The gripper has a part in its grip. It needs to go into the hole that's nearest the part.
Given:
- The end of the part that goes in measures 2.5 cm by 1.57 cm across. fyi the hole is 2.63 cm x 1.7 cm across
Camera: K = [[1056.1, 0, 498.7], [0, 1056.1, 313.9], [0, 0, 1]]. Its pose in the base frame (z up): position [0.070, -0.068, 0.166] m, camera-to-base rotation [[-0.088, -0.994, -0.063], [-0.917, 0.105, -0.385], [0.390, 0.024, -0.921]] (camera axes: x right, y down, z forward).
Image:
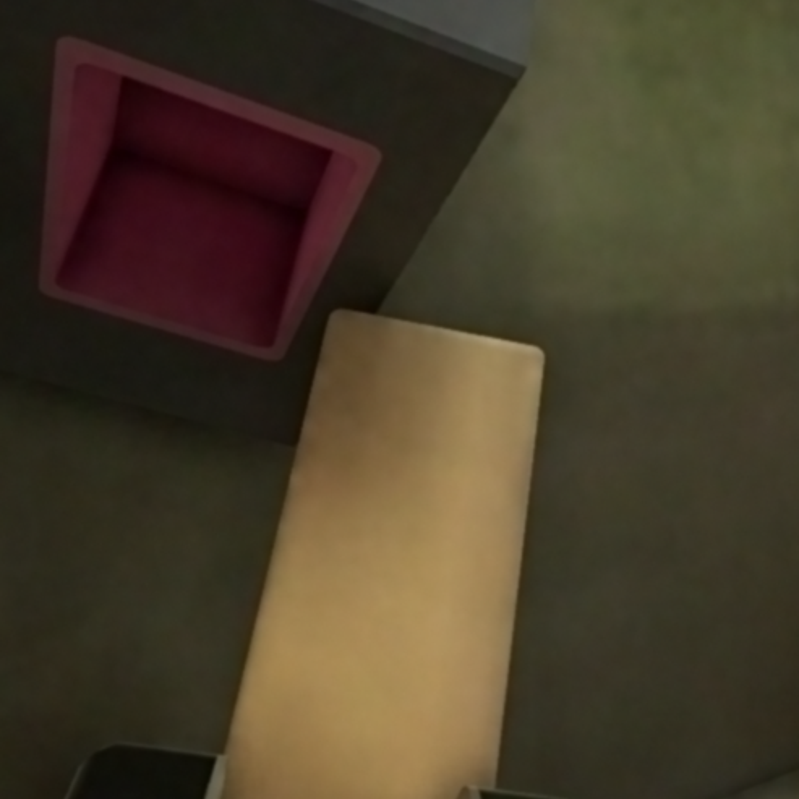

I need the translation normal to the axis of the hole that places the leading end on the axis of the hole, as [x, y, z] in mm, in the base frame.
[12.4, 17.5, 5.9]
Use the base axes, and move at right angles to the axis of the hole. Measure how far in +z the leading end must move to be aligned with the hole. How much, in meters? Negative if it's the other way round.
0.0059
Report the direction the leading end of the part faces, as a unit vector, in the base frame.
[0.81, -0.38, -0.45]
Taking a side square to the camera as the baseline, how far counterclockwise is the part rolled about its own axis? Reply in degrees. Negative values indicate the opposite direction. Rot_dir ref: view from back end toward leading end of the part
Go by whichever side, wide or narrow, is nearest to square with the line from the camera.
-4
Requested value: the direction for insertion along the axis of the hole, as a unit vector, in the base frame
[0.78, -0.39, -0.48]
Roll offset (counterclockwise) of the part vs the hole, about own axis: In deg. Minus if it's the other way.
11
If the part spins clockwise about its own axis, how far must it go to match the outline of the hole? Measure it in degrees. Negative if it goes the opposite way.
11
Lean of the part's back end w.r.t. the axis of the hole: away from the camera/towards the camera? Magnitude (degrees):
2 degrees away
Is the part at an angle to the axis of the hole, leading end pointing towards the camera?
yes
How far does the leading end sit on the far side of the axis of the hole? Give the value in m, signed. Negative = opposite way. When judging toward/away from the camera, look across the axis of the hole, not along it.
0.0119
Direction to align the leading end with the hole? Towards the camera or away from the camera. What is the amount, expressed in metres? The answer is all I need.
0.0119 m towards
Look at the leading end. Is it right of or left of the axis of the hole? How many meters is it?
0.0188 m right
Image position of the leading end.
(417, 396)
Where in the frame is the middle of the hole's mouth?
(190, 230)
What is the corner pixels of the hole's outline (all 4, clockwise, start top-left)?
(75, 59), (362, 158), (271, 350), (53, 287)
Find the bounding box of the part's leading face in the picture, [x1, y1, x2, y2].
[313, 301, 548, 469]
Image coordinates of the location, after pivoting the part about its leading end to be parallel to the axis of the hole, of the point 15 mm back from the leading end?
(387, 579)
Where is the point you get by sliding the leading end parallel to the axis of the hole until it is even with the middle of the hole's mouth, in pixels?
(422, 371)
